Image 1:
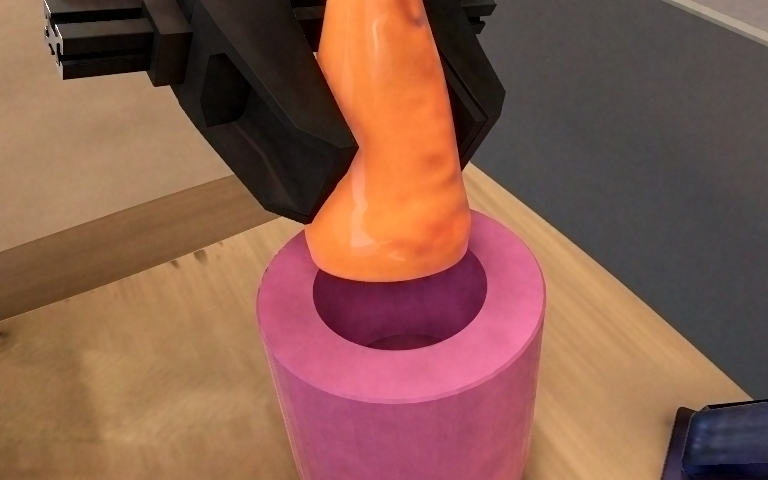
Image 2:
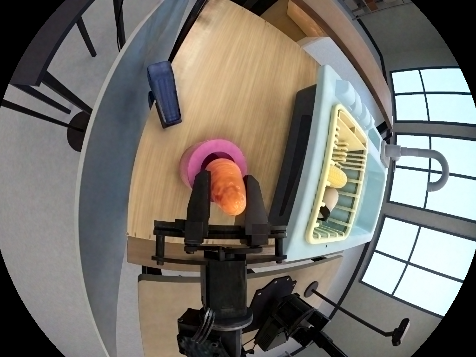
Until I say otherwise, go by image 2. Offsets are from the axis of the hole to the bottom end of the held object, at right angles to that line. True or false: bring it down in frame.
False
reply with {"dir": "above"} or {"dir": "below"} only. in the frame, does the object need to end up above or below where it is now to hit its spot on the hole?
{"dir": "above"}
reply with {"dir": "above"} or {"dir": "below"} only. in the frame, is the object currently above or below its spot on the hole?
{"dir": "below"}
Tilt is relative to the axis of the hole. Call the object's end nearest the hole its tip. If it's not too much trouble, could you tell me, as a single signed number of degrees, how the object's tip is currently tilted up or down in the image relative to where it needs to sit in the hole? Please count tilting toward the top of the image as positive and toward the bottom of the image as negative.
+17°
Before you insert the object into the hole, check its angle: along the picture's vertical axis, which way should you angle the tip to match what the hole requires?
Down
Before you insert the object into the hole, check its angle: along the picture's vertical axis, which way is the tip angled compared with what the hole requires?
Up
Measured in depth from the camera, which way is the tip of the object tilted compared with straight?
Away from the camera
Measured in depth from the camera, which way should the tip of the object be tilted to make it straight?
Toward the camera
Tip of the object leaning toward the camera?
No
